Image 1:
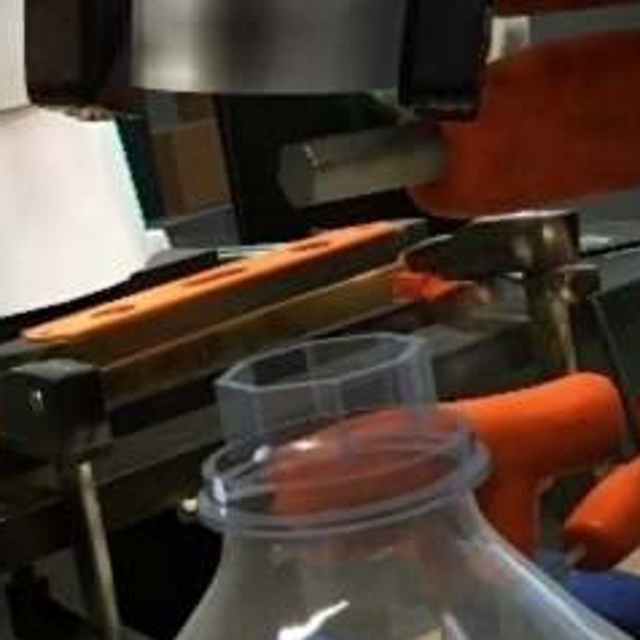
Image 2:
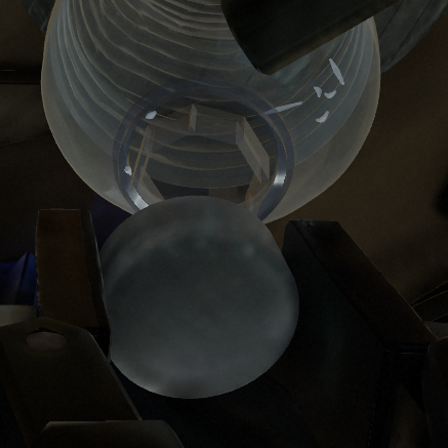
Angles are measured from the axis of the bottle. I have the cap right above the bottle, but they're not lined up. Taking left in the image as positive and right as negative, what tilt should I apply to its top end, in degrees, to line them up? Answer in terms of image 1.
12°
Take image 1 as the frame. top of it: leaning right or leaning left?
right
